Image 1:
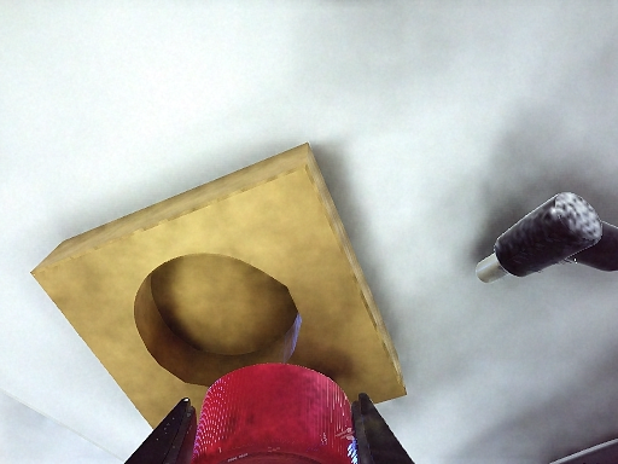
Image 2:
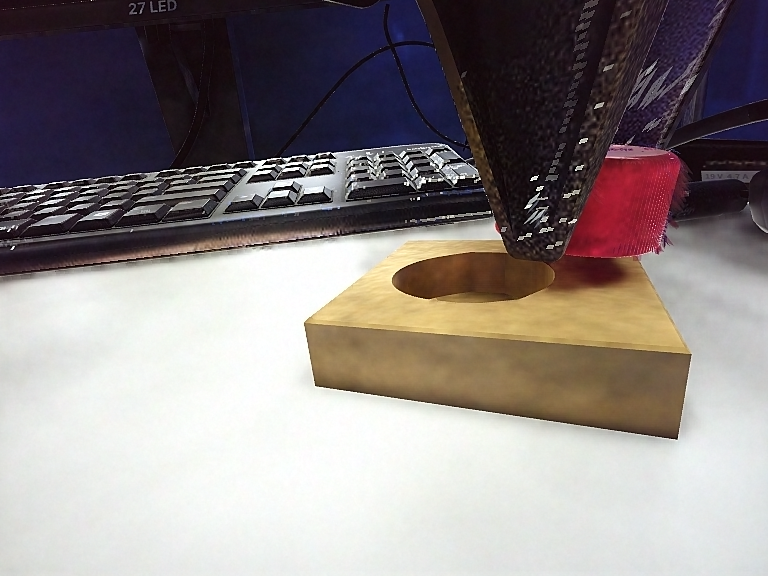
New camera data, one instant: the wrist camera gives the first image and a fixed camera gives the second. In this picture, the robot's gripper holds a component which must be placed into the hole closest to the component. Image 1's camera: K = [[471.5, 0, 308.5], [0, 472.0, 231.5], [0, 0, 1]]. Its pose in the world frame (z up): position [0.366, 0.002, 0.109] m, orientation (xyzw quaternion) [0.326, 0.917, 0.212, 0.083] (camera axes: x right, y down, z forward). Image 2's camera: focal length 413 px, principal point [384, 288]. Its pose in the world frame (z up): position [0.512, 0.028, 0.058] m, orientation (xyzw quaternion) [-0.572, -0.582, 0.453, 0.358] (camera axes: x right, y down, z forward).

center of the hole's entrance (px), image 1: [217, 326]
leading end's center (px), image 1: [280, 411]
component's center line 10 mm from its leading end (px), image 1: [278, 454]
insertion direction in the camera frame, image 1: [0.01, -0.44, 0.90]
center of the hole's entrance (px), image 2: [471, 273]
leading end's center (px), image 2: [577, 237]
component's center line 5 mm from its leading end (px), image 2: [581, 214]
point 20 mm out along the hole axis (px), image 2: [468, 182]
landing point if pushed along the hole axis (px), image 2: [575, 267]
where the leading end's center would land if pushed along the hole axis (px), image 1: [282, 388]

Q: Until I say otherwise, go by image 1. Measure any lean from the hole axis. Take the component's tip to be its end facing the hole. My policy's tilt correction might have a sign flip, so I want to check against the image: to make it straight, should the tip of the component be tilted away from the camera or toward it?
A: The tip should be tilted away from the camera.

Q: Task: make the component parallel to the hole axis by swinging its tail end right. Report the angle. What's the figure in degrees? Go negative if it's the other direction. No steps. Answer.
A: -2.2

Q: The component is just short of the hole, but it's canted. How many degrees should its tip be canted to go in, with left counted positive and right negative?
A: -2.2°

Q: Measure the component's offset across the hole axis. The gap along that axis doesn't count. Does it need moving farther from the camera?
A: No.

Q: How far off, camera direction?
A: 14.7 mm too far from the camera.

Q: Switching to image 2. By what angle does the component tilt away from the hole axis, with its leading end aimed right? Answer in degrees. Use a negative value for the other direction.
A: -6.9

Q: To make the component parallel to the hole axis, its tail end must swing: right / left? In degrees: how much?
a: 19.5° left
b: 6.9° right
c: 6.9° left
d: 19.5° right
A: c

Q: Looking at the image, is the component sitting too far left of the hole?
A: No

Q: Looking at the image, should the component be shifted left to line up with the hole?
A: Yes
